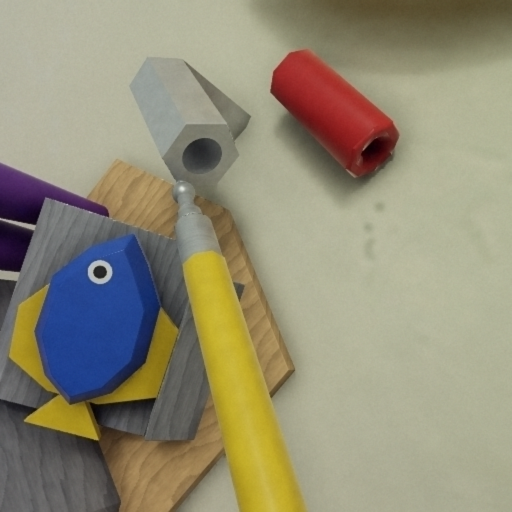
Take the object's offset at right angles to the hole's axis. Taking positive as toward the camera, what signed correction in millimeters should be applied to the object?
+4 mm
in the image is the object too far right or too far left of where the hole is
too far left
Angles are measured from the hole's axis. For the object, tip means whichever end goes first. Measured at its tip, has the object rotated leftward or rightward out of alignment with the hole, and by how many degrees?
Rightward, 6°
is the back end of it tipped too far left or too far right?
left
